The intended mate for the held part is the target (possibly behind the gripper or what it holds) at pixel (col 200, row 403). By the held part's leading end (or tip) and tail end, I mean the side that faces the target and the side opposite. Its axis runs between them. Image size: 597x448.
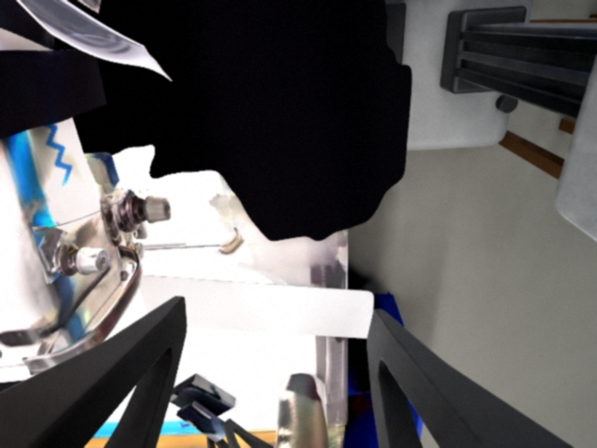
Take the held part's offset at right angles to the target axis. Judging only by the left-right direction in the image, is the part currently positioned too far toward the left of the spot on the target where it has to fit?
No
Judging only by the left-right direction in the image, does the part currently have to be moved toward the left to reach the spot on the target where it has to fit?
Yes
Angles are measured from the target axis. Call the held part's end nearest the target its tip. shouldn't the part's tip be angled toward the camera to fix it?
yes
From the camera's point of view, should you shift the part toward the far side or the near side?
The near side
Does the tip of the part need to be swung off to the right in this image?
No.
